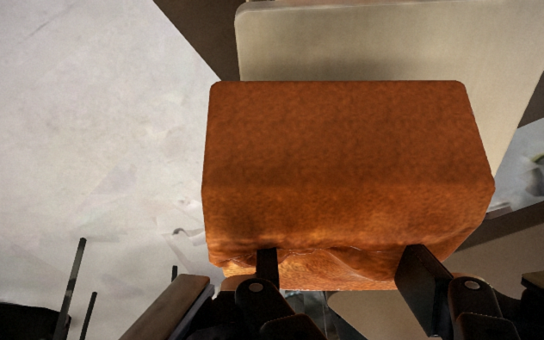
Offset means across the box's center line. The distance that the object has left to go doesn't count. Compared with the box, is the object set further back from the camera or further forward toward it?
Further forward
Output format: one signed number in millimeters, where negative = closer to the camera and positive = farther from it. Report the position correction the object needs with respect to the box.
18.1
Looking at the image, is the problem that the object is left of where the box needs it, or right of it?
It's left of it.
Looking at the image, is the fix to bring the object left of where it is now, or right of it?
The fix is to bring it right.
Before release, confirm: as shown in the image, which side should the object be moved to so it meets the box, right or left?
Right
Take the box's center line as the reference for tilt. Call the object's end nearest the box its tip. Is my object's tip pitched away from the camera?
No.
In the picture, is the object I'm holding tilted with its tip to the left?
No
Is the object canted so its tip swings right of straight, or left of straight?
Right
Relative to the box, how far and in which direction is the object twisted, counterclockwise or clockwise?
It's twisted 3.6° clockwise.
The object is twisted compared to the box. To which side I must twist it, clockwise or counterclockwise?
Counterclockwise
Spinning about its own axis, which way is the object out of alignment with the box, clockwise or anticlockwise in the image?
It's out clockwise.
